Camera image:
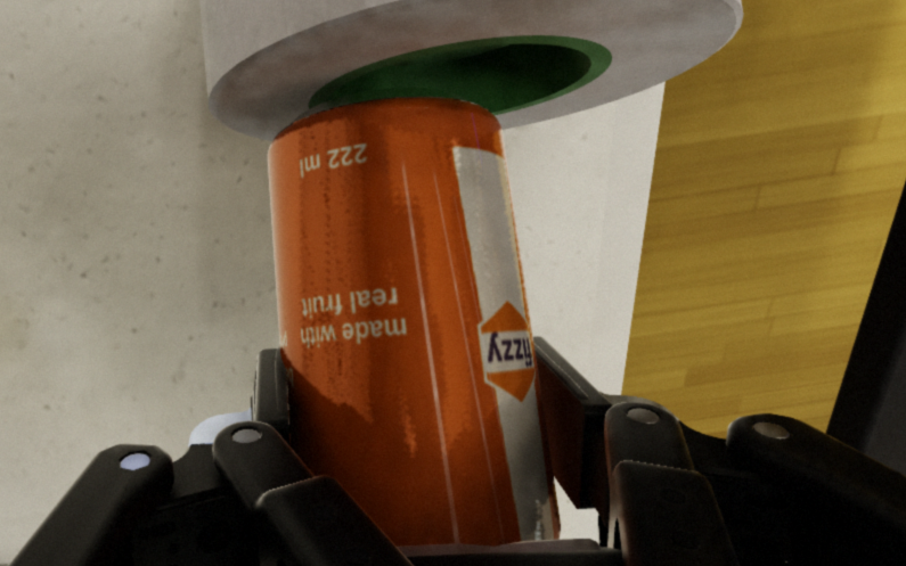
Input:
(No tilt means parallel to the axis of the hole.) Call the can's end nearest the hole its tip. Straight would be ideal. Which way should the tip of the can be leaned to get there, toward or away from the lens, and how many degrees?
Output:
Toward the lens, 6°

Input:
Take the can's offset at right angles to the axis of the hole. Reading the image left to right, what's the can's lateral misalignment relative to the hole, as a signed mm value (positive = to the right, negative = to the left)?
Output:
-18.6 mm

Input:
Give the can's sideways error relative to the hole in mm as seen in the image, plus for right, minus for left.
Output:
-18.6 mm
